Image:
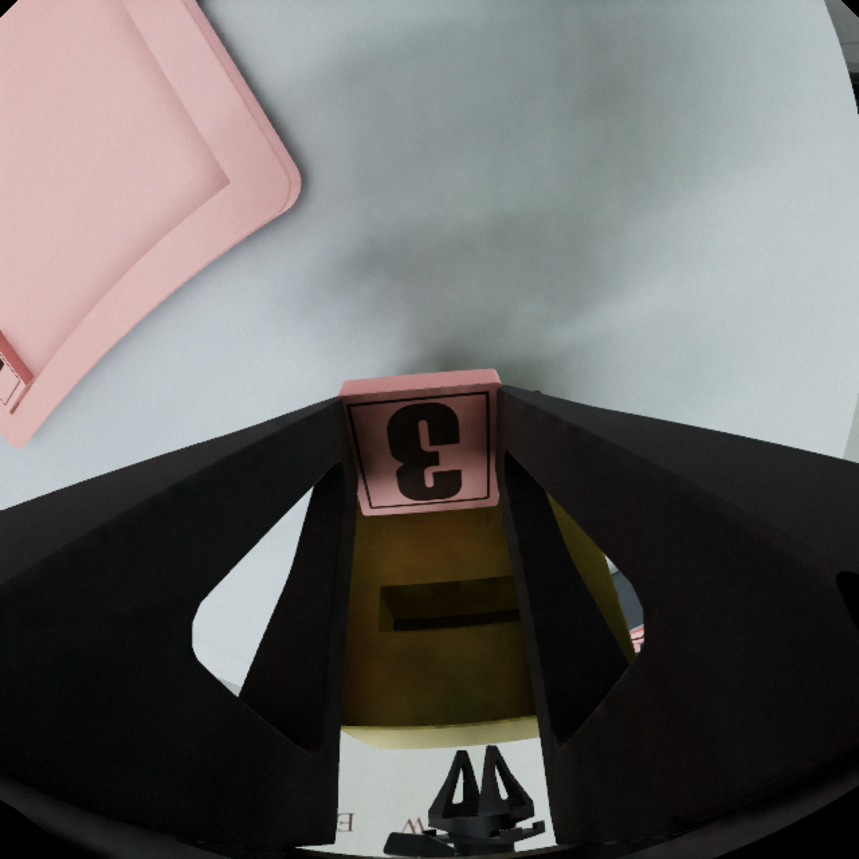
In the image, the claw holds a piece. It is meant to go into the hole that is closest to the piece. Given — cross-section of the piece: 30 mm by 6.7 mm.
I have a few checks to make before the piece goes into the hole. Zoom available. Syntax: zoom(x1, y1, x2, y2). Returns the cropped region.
zoom(300, 290, 710, 700)
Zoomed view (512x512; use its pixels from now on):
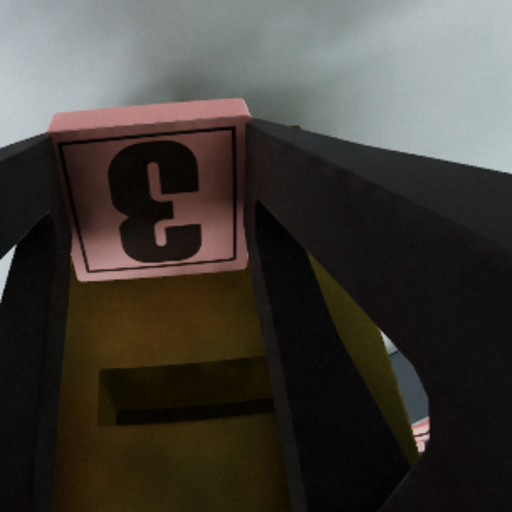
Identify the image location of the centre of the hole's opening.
[200, 390]
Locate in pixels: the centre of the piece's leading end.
[161, 264]
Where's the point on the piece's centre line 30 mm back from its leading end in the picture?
[147, 113]
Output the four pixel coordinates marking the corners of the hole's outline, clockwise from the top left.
[99, 369], [296, 351], [308, 407], [96, 426]
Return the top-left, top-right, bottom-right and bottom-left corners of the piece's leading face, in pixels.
[80, 257], [241, 245], [247, 269], [77, 282]
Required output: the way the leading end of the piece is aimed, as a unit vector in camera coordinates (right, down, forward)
[0.07, 0.84, 0.54]
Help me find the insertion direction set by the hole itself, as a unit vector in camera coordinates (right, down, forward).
[0.09, 0.77, 0.63]
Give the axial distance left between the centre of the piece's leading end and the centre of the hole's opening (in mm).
8 mm
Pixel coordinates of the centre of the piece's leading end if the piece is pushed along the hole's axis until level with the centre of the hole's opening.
[165, 290]
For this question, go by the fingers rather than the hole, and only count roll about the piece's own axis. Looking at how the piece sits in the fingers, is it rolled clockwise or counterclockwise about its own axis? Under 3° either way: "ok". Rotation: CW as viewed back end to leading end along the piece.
ok
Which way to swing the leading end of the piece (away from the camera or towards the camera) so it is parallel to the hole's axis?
Away
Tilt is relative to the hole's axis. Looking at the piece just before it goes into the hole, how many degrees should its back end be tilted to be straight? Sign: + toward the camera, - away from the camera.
+6°
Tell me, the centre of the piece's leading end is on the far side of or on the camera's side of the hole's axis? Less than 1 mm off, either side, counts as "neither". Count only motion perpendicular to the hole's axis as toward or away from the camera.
Far side
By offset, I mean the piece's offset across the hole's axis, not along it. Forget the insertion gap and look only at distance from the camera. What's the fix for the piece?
Move it toward the camera.
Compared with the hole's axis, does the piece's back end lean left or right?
Right
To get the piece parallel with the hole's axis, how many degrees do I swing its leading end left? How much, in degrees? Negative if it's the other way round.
-2
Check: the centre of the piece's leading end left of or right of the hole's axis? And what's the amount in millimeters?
Left, 4 mm
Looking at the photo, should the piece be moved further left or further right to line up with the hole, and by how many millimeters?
Further right, 4 mm
